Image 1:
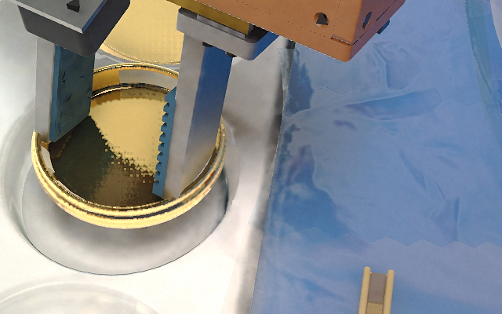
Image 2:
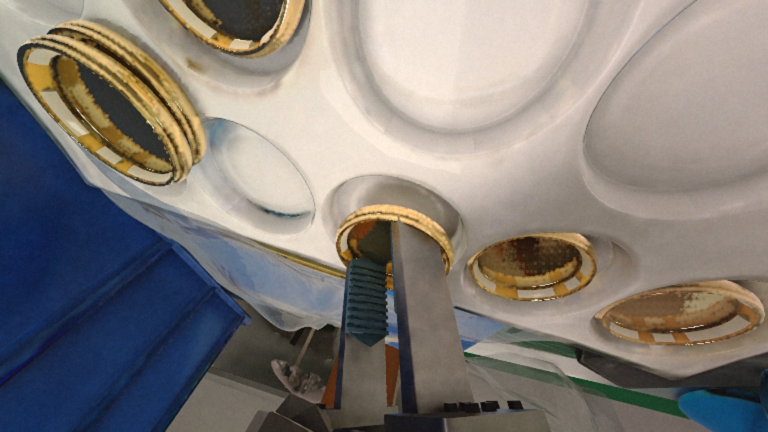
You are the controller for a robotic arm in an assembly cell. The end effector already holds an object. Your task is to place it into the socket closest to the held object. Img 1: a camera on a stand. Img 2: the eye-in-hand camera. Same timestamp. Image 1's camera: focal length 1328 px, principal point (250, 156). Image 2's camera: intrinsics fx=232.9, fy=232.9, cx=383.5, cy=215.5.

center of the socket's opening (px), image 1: (119, 167)
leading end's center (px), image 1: (130, 152)
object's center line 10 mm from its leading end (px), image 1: (128, 135)
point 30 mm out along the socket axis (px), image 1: (112, 115)
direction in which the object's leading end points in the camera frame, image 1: [0.00, 0.60, 0.80]
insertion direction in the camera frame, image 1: [0.00, 0.58, 0.81]
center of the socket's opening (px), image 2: (390, 235)
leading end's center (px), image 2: (394, 246)
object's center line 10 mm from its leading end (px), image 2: (390, 259)
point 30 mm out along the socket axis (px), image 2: (376, 278)
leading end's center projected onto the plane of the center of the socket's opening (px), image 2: (395, 241)
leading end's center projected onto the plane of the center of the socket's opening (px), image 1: (131, 158)
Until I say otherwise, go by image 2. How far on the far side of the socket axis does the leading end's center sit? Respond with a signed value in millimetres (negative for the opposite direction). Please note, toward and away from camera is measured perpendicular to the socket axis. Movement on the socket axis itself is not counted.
3.6
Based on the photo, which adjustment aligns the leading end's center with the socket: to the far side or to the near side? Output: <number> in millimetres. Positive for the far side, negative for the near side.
-3.6
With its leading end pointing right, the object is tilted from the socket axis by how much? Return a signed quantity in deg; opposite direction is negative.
-1
